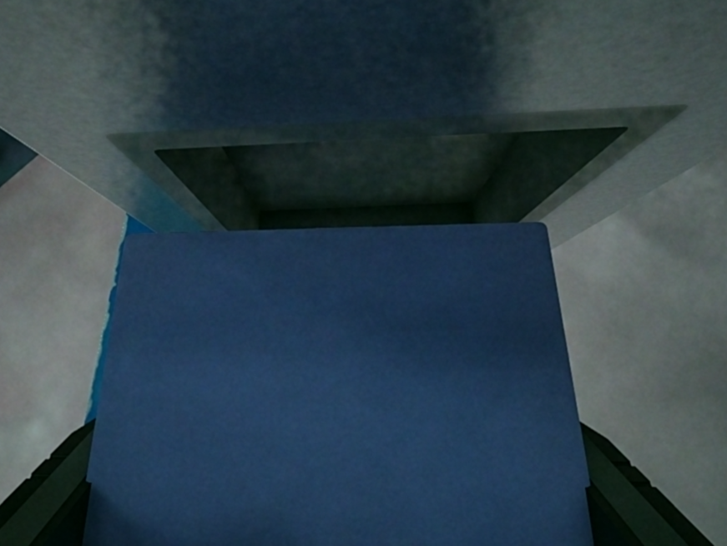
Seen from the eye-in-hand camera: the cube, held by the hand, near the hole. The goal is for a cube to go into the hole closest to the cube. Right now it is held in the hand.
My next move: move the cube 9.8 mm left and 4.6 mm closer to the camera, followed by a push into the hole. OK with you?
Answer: No. That move goes the wrong way. Swing the cube's tail end 3 degrees closer to the camera, pivoting on its leading end. Twist it 2 degrees counterclockwise, as seen from its tail end. Shift the cube 9.8 mm right and 4.6 mm closer to the camera. Then guide it straight in.

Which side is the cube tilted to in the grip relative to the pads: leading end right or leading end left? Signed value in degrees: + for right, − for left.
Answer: -2

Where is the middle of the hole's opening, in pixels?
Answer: (373, 220)

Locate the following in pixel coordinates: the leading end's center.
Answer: (335, 264)

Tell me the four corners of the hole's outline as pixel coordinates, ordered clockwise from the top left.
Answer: (151, 149), (631, 126), (481, 255), (258, 263)

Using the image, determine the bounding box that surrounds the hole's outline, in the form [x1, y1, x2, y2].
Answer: [151, 126, 631, 263]

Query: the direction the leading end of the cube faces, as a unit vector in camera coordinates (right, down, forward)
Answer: [-0.02, -0.96, 0.28]

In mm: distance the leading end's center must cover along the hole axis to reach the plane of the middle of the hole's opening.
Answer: 9.3 mm

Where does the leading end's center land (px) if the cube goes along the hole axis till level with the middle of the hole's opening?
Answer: (334, 228)

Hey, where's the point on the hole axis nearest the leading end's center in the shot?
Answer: (376, 258)
